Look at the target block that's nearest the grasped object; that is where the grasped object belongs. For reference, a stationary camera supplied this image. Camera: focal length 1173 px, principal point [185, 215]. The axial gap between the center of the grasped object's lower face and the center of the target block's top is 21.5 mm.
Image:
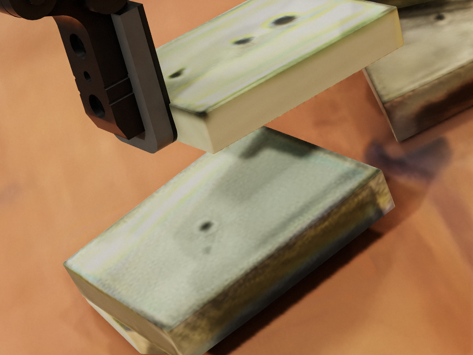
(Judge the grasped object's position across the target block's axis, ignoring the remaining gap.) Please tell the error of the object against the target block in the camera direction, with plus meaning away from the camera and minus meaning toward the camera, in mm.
+19.4 mm

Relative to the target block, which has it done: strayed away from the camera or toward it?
away

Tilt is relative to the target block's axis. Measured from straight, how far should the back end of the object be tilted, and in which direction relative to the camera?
12.2°, toward the camera

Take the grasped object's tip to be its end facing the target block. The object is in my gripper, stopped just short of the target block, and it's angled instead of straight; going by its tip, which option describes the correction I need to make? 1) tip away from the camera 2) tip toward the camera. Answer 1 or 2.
1

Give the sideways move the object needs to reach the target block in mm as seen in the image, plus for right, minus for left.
-23.8 mm

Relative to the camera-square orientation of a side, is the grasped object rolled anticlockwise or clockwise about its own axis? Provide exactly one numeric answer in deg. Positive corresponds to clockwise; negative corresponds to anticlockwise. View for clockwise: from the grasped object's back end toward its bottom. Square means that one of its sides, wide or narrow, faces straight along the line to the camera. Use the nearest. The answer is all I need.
-34.5
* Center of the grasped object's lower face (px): [255, 80]
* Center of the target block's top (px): [217, 217]
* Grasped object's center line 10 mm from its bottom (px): [247, 45]
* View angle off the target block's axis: 48.3 degrees
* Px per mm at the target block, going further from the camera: 2.5
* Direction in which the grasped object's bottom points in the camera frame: [0.25, 0.84, 0.49]
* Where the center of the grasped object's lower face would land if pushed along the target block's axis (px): [279, 138]
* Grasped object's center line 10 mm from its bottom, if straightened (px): [243, 50]
